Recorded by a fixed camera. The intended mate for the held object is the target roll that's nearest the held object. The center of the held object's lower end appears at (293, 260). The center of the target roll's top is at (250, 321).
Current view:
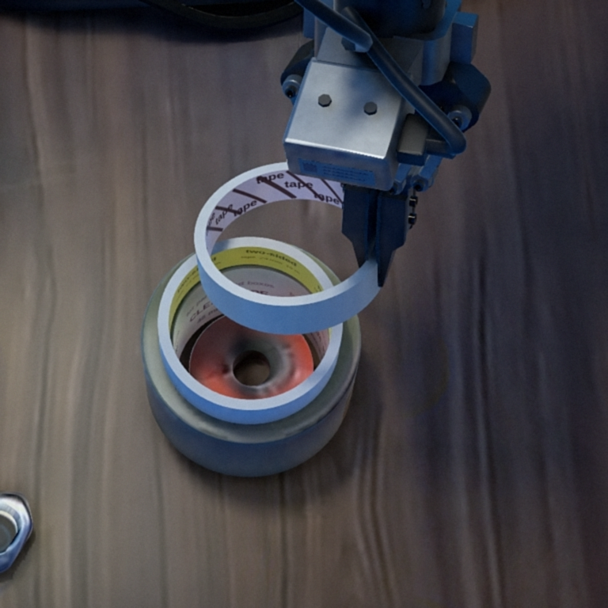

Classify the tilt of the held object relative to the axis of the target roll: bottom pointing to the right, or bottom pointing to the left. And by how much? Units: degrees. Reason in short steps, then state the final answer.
Bottom at (293, 260)
20 mm back along its center line: (291, 233)
If it were straight, that would be at (295, 244)
The difference has a component of 4.8 px to the left
At about 2.02 px/mm, that's 4.8 / 2.02 = 2.4 mm
Its top leans asin(2.4 / 20) = 7° that way, so its bottom points to the right
Answer: 7° right
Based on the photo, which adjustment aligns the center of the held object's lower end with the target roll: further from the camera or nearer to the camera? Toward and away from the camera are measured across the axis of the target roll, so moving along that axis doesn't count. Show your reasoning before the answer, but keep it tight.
Bottom at (293, 260), target roll at (250, 321)
Gap along the axis ≈ 22.2 mm
Pushed straight on, it lands at (291, 276)
Its miss has a component of 47.6 px further from the camera
Scale that way ≈ 1.81 px/mm
Offset = 47.6 / 1.81 = 26.3 mm
Answer: nearer
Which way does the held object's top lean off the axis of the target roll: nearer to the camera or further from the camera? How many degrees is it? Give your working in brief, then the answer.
If it were straight, the held object would be seen about 23° from end-on
It's seen about 41° from end-on
Its top leans 41 - 23 = 18° further from the camera, so its bottom points nearer to the camera
Answer: 18° further
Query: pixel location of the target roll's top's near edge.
(243, 410)
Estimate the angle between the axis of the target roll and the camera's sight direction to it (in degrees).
21
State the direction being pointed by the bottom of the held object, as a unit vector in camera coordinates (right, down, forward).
[0.06, 0.64, 0.77]
